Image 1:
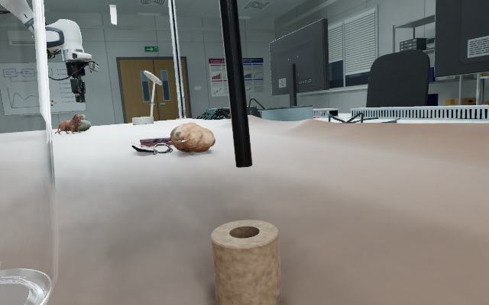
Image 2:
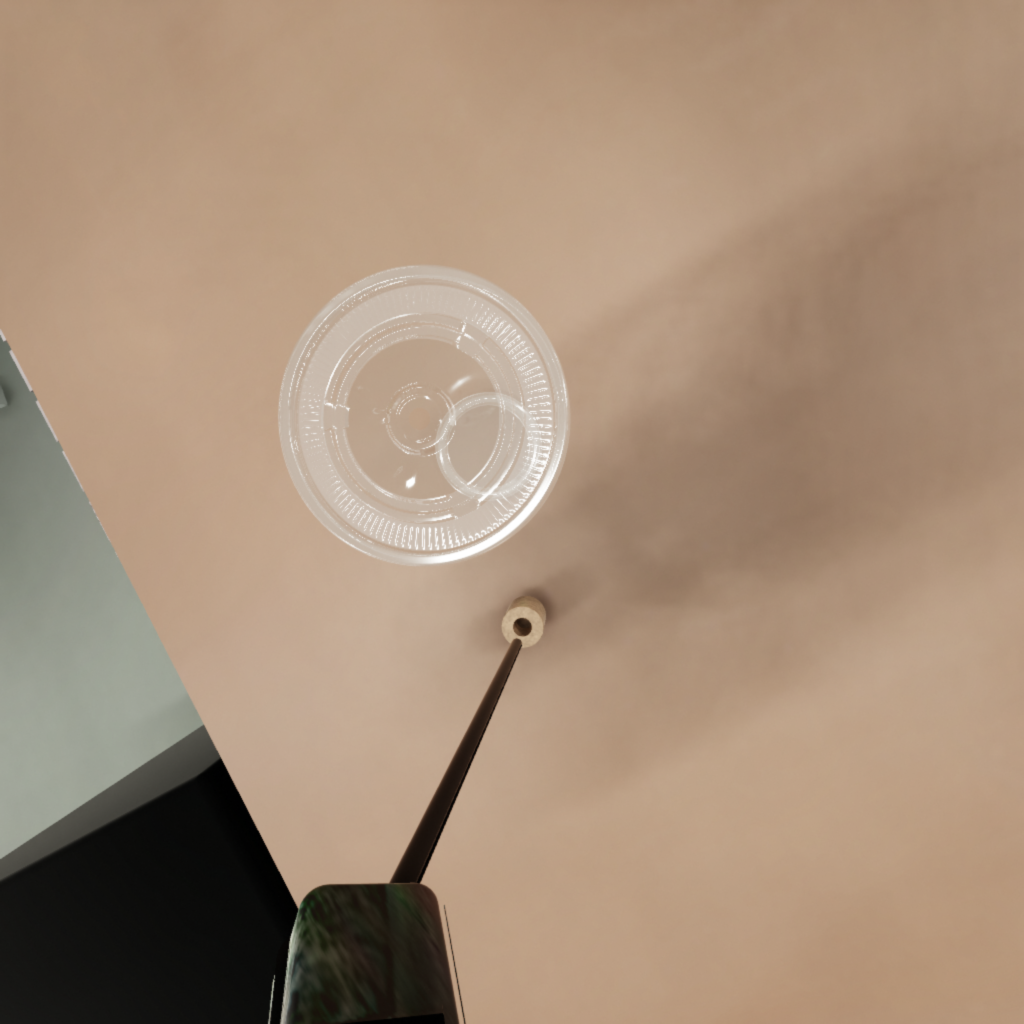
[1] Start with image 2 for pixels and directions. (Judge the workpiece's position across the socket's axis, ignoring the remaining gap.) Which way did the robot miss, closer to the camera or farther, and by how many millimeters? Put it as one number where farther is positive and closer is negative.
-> +1.7 mm

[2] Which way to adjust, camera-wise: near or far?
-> Near.

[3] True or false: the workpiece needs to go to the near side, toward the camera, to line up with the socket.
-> True

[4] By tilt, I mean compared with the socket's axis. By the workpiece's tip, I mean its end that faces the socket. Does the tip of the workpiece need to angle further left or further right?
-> Further left

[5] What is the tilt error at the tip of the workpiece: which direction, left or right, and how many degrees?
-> Right, 2.1°
